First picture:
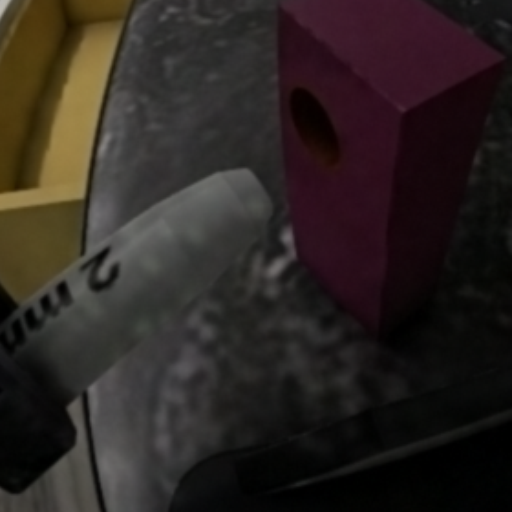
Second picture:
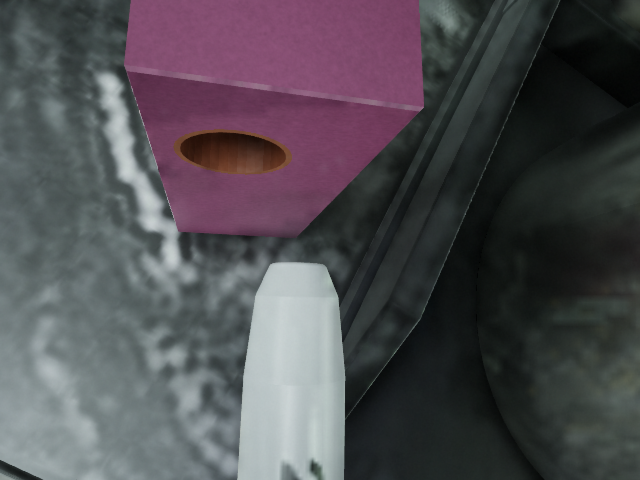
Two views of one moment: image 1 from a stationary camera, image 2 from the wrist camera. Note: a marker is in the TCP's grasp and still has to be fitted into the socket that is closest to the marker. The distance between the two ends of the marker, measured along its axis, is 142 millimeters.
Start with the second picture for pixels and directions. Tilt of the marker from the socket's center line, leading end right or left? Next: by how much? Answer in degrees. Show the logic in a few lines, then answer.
Leading end at (297, 263)
30 mm back along its center line: (294, 427)
If it were straight, that would be at (295, 431)
The difference has a component of 0.6 px right
At about 5.54 px/mm, that's 0.6 / 5.54 = 0.1 mm
Its back end leans asin(0.1 / 30) = 0° that way
Answer: 0°
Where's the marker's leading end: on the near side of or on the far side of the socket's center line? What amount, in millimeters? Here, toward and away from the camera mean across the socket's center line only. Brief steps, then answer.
The second picture: leading end at (297, 263), socket at (234, 154)
The first picture: leading end at (259, 189), socket at (313, 127)
Let g be the gap along the axis, d the offset away from the second picture's camera, and s the offset to the right in the second picture
s ≈ 13.3 mm
In the second picture it looks 19.4 mm out along the axis: 0.92 g + 0.38 d - 0.03 s = 19.4
In the first picture it looks 5.7 mm across the axis (down is positive): 0.73 d + 0.69 s = 5.7
Solving: g = 23.5 mm, d = -4.8 mm
Answer: 4.8 mm to the near side
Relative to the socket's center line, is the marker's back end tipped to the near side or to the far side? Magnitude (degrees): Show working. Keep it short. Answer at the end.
Leading end at (297, 263)
30 mm back along its center line: (294, 427)
If it were straight, that would be at (295, 431)
The difference has a component of 3.5 px to the far side
At about 1.36 px/mm, that's 3.5 / 1.36 = 2.6 mm
Its back end leans asin(2.6 / 30) = 5° that way, so its leading end points to the near side
Answer: 5° to the far side
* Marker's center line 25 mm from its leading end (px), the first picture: (164, 260)
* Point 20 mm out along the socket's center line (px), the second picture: (229, 248)
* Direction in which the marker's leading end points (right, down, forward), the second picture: [0.01, -0.99, 0.12]
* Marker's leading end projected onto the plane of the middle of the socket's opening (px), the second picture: (299, 149)
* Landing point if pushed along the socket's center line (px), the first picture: (344, 139)
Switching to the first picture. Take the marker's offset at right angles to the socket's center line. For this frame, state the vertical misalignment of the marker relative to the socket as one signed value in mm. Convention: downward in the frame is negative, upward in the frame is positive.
-6.0 mm
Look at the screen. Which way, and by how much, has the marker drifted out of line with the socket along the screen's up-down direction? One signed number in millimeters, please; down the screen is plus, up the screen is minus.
+6.0 mm
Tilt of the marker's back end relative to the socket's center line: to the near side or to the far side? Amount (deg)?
3° to the far side
